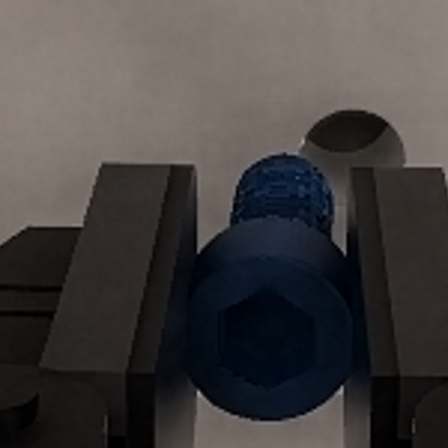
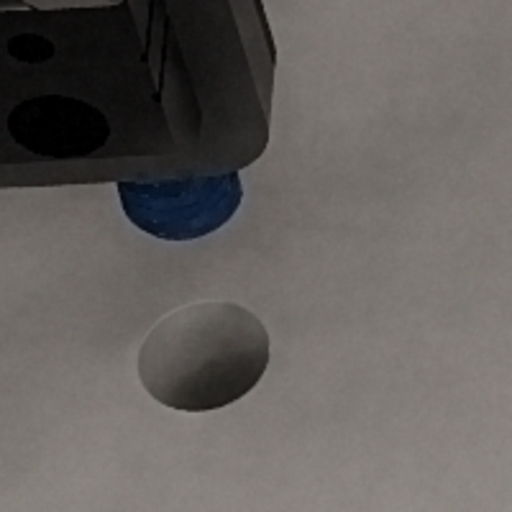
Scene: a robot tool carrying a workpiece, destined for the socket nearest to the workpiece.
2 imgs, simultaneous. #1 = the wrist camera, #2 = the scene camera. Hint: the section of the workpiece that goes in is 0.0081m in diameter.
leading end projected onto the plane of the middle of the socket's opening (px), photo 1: [281, 159]
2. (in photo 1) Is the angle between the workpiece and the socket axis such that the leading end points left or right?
right
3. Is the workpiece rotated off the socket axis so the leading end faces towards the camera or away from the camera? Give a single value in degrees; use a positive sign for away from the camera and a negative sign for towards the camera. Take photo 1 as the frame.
1
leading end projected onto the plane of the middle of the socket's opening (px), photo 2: [209, 281]
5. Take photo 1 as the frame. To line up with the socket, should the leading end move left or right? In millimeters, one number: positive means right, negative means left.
6.1
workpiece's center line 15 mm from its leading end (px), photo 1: [275, 269]
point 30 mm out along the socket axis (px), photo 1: [374, 301]
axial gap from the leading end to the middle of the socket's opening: 9.8 mm
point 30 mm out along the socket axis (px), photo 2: [115, 89]
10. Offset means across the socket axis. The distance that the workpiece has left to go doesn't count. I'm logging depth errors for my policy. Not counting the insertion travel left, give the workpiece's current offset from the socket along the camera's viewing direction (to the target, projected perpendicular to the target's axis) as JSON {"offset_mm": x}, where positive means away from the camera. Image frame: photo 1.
{"offset_mm": -0.8}
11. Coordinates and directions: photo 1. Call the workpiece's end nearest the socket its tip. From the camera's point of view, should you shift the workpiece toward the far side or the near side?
The far side
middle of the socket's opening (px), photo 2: [203, 354]
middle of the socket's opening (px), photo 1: [351, 160]
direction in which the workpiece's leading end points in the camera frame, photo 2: [0.14, 0.58, 0.80]
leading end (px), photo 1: [284, 201]
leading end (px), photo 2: [182, 197]
